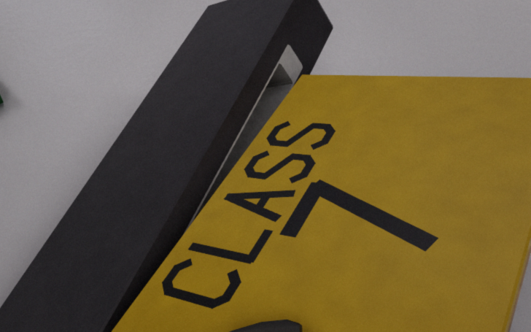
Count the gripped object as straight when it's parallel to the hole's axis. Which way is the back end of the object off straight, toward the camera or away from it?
Away from the camera, by 7°.

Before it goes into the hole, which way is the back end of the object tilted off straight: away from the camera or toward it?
The back end is tilted 7° away from the camera.

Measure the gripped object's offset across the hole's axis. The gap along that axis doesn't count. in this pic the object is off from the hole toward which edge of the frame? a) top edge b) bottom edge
a

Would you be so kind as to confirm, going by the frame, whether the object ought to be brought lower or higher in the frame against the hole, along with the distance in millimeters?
Lower, 2 mm

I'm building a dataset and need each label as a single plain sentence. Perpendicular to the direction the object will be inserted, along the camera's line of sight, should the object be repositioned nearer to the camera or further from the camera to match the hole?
It should be repositioned further from the camera.

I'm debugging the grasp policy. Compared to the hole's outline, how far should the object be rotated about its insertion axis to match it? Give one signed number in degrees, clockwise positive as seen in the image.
-9°

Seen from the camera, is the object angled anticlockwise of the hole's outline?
No

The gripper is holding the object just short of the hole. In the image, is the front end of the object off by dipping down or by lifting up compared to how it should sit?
up

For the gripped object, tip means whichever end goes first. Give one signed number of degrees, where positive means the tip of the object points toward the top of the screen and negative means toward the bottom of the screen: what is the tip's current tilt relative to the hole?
8
